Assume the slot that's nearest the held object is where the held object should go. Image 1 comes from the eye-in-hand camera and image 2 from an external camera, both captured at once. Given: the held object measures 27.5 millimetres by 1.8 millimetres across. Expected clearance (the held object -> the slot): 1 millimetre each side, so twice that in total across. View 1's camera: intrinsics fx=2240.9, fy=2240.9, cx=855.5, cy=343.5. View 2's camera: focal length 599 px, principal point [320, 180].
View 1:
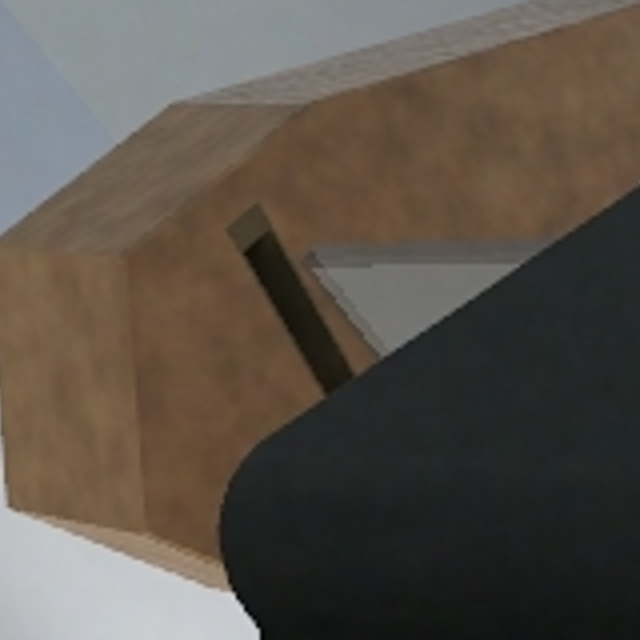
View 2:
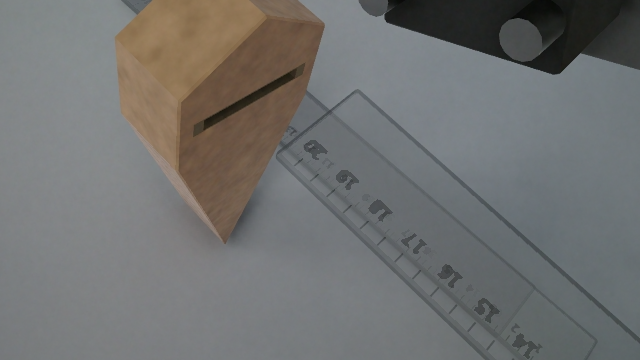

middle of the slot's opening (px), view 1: [327, 364]
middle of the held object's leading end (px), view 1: [388, 362]
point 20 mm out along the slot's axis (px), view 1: [467, 380]
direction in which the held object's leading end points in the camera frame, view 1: [-0.79, -0.01, 0.61]
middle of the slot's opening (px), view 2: [252, 97]
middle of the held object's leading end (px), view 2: [317, 121]
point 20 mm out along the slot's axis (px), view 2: [309, 152]
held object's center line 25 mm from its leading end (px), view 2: [396, 194]
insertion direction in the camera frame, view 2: [-0.69, -0.67, 0.27]
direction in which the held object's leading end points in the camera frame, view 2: [-0.71, -0.67, 0.21]
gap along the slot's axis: 16.4 mm
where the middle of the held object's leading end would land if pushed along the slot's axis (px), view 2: [269, 77]
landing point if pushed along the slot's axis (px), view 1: [274, 350]
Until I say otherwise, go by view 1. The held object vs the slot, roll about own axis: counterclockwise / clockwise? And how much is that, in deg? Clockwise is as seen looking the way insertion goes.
7.8° counterclockwise
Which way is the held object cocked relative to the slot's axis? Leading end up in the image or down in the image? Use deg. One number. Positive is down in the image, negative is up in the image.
3.6
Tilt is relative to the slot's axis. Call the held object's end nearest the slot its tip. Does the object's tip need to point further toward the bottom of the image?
No
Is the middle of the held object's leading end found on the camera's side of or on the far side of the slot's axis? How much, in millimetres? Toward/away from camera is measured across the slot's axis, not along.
6.4 mm to the camera's side
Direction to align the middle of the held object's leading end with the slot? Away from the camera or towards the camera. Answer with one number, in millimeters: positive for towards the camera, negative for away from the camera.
-6.4
